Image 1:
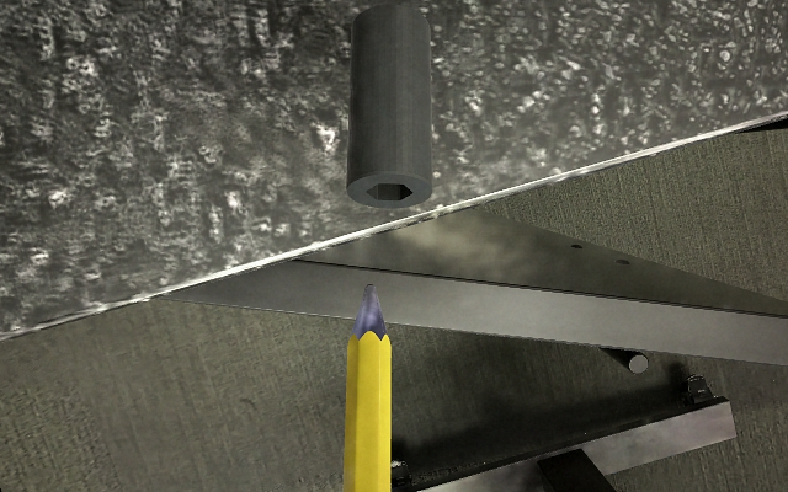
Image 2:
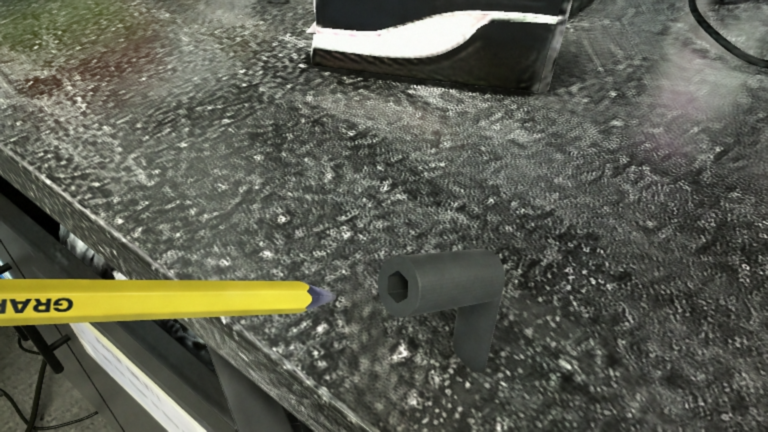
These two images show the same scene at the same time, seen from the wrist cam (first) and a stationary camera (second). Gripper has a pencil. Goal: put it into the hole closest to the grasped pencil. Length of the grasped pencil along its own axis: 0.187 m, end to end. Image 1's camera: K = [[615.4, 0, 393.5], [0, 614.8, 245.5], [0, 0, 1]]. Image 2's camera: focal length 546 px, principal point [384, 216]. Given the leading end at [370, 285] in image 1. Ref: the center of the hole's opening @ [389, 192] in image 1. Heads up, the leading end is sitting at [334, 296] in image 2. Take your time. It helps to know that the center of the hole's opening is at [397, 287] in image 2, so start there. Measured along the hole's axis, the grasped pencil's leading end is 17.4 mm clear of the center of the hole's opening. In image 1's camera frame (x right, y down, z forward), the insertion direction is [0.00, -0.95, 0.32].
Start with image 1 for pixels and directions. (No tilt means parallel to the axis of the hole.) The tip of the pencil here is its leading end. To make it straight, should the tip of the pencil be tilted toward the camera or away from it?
The tip should be tilted 7.1° toward the camera.

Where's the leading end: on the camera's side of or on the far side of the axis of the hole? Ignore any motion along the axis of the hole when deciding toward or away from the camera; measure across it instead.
Far side

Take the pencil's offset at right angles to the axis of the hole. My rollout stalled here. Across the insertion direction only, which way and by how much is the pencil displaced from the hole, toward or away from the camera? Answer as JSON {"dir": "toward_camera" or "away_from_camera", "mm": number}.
{"dir": "away_from_camera", "mm": 3}

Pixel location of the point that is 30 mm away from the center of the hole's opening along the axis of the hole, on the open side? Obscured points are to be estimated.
[388, 350]

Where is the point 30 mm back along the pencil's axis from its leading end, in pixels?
[367, 454]

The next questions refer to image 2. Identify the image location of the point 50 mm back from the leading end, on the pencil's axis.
[132, 300]

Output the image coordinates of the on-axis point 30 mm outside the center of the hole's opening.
[302, 300]

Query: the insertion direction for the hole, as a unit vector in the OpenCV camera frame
[0.75, -0.01, 0.67]

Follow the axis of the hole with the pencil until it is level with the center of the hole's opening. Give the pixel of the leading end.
[386, 289]

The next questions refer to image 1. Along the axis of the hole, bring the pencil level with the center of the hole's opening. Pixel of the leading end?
[371, 199]
